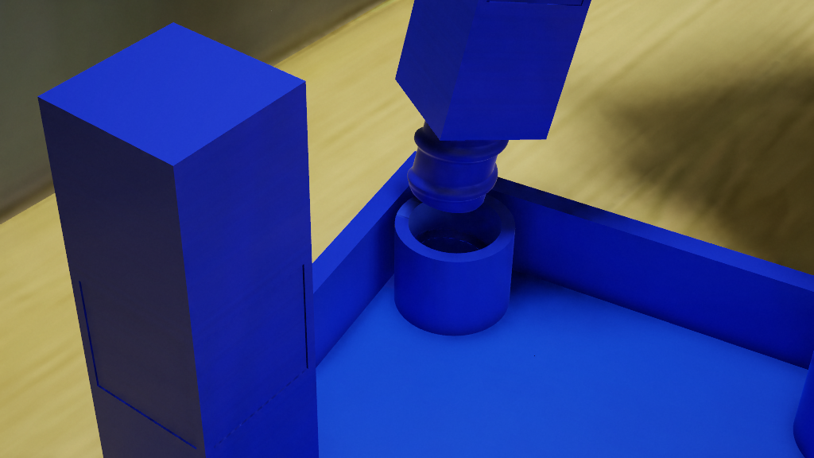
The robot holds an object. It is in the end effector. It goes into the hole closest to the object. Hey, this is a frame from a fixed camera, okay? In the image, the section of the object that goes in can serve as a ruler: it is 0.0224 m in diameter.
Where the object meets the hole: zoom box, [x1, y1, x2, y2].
[260, 0, 620, 360]
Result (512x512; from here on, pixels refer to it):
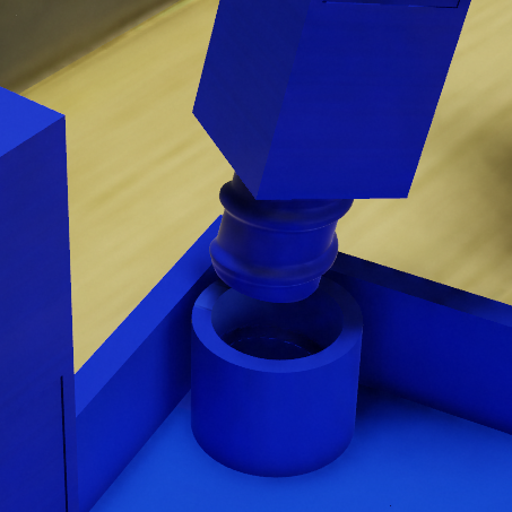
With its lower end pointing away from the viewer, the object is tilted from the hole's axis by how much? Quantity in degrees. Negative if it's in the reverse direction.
-5.8
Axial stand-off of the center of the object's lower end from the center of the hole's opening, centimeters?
0.83 cm
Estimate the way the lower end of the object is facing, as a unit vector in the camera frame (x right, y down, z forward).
[-0.22, 0.82, 0.53]
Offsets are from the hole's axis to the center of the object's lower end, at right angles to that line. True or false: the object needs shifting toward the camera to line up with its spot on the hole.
True
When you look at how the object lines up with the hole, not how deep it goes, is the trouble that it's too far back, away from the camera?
Yes
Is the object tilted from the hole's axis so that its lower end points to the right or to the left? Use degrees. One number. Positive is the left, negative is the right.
11.7
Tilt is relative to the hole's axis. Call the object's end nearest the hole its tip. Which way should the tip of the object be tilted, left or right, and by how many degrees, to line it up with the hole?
Right, 11.7 degrees
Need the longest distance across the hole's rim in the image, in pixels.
133 px
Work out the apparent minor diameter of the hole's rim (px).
81 px
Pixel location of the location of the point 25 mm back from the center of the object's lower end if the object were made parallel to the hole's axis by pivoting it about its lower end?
(268, 157)
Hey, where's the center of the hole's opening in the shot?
(277, 317)
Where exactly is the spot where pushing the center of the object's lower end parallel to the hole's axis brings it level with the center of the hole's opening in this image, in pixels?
(262, 308)
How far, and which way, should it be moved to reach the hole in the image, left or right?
2.9 mm right
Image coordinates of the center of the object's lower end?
(263, 272)
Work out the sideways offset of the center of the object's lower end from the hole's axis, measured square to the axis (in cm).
0.39 cm
